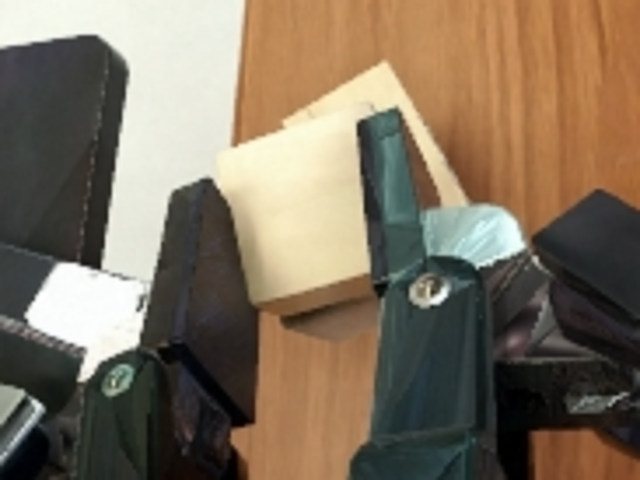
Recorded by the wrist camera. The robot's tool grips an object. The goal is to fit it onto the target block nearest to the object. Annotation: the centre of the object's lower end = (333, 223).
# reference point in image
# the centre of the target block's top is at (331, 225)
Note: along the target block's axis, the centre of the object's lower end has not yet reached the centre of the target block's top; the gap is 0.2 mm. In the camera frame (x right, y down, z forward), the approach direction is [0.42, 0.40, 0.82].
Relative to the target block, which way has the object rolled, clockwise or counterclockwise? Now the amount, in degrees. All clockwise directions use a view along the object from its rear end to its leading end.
4° clockwise
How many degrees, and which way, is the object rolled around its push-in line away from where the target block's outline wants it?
4° clockwise.
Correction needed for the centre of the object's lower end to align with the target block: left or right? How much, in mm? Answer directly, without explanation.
0.4 mm left
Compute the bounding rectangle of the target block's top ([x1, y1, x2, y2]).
[240, 121, 434, 331]
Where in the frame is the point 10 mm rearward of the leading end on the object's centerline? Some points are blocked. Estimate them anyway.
(315, 209)
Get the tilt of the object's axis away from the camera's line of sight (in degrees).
23
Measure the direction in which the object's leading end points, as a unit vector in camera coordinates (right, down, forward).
[0.41, 0.40, 0.82]
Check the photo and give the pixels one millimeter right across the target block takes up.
5.2
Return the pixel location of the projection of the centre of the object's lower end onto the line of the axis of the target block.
(331, 224)
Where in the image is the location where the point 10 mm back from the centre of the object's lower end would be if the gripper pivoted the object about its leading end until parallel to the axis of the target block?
(315, 209)
